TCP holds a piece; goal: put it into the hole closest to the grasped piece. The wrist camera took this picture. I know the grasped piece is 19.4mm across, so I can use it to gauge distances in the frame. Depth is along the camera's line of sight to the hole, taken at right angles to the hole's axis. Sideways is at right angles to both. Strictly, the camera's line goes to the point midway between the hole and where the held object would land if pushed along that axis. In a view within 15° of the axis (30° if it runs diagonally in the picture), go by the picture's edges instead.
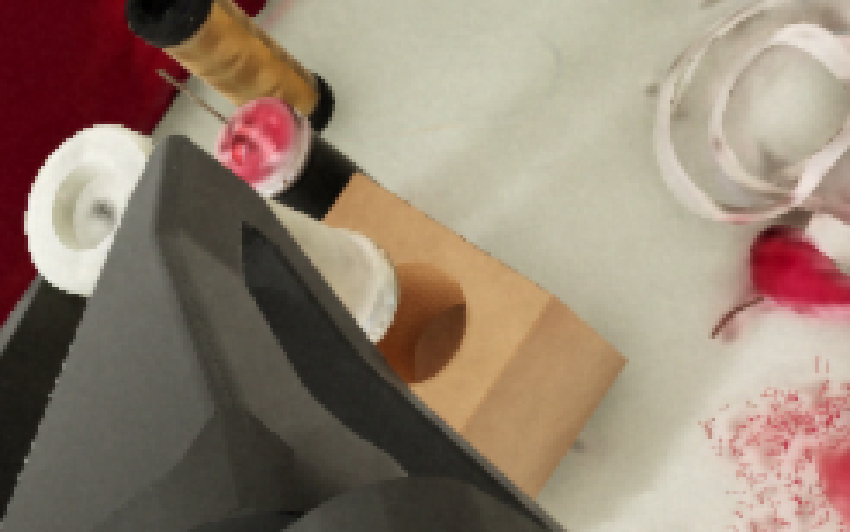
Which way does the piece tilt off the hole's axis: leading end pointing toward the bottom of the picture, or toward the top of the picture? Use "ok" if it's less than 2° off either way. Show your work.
Leading end at (347, 295)
50 mm back along its center line: (129, 220)
If it were straight, that would be at (139, 172)
The difference has a component of 45.8 px toward the bottom of the picture
At about 8.55 px/mm, that's 45.8 / 8.55 = 5.4 mm
Its rear end leans asin(5.4 / 50) = 6° that way, so its leading end points toward the top of the picture
Answer: up

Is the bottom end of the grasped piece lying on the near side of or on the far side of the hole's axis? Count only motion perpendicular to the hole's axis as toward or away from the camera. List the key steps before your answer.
Leading end at (347, 295), hole at (407, 322)
Gap along the axis ≈ 23.3 mm
Pushed straight in, it lands at (412, 334)
Its miss has a component of 10.0 px to the near side
Scale that way ≈ 4.88 px/mm
Offset = 10.0 / 4.88 = 2.0 mm
Answer: near side
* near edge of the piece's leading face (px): (393, 323)
